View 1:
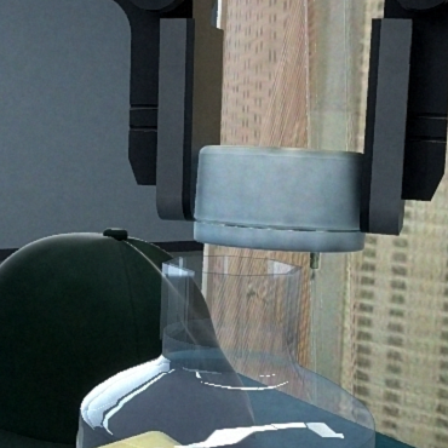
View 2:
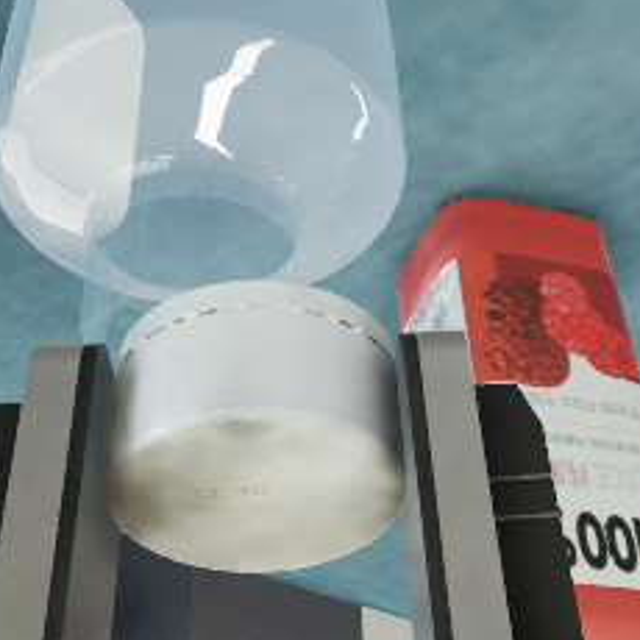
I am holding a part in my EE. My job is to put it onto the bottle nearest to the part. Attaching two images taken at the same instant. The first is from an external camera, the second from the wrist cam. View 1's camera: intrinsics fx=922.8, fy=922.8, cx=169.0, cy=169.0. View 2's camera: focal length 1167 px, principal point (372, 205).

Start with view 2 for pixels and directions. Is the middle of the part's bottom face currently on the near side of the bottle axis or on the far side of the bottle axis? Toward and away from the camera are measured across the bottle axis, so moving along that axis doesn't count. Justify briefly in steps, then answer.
View 2: leading end at (258, 367), bottle at (191, 348)
View 1: leading end at (278, 244), bottle at (233, 265)
Let g be the gap along the axis, d the offset away from view 2's camera, and s the offset to the right in view 2
s ≈ 7.7 mm
In view 2 it looks 1.9 mm out along the axis: 0.83 g + 0.56 d - 0.02 s = 1.9
In view 1 it looks 4.2 mm out along the axis: 0.99 g - 0.14 d - 0.04 s = 4.2
Solving: g = 4.2 mm, d = -2.5 mm
Answer: near side

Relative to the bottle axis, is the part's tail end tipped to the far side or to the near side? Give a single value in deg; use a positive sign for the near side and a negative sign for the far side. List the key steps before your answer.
Leading end at (258, 367)
10 mm back along its center line: (257, 443)
If it were straight, that would be at (258, 445)
The difference has a component of 2.3 px to the near side
At about 4.7 px/mm, that's 2.3 / 4.7 = 0.5 mm
Its tail end leans asin(0.5 / 10) = 3° that way, so its leading end points to the far side
Answer: 3

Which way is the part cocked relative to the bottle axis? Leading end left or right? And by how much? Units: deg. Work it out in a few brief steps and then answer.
Leading end at (258, 367)
10 mm back along its center line: (257, 443)
If it were straight, that would be at (258, 445)
The difference has a component of 0.6 px left
At about 9.28 px/mm, that's 0.6 / 9.28 = 0.1 mm
Its tail end leans asin(0.1 / 10) = 1° that way, so its leading end points right
Answer: right, 1 degree

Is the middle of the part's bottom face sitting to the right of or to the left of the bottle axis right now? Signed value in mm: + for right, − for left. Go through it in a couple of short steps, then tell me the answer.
Leading end at (258, 367), bottle at (191, 348)
Gap along the axis ≈ 4.2 mm
Pushed straight on, it lands at (259, 337)
Its miss has a component of 66.7 px right
Scale that way ≈ 8.63 px/mm
Offset = 66.7 / 8.63 = 7.7 mm
Answer: 7.7
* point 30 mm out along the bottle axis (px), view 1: (240, 104)
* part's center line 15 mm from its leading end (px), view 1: (282, 164)
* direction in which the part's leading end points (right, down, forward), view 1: [-0.05, 1.00, 0.00]
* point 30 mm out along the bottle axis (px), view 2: (178, 597)
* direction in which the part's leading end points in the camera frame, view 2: [-0.06, -0.72, 0.69]
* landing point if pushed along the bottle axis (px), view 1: (277, 267)
